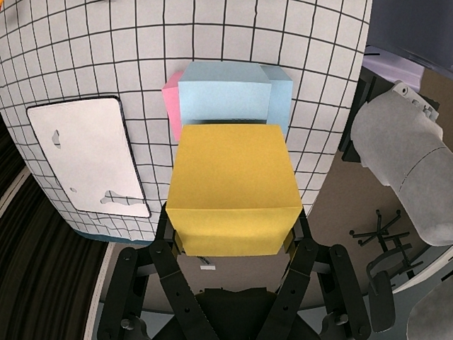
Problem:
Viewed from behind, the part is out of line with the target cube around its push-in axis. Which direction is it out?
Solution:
Counterclockwise
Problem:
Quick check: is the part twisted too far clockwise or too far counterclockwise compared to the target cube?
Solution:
counterclockwise
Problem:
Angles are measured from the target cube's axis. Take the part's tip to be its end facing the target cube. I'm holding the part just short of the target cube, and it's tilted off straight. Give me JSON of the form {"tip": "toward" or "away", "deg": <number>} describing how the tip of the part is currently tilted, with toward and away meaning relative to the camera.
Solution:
{"tip": "toward", "deg": 7}
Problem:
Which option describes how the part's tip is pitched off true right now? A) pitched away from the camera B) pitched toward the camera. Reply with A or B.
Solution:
B
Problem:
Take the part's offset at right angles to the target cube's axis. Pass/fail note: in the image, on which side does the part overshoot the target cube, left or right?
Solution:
Right
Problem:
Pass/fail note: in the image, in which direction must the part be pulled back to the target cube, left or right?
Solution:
Left
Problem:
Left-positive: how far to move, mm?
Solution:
5 mm
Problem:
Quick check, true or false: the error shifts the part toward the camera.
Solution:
False
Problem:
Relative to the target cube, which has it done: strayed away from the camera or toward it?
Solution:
away
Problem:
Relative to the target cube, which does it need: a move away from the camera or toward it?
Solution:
toward
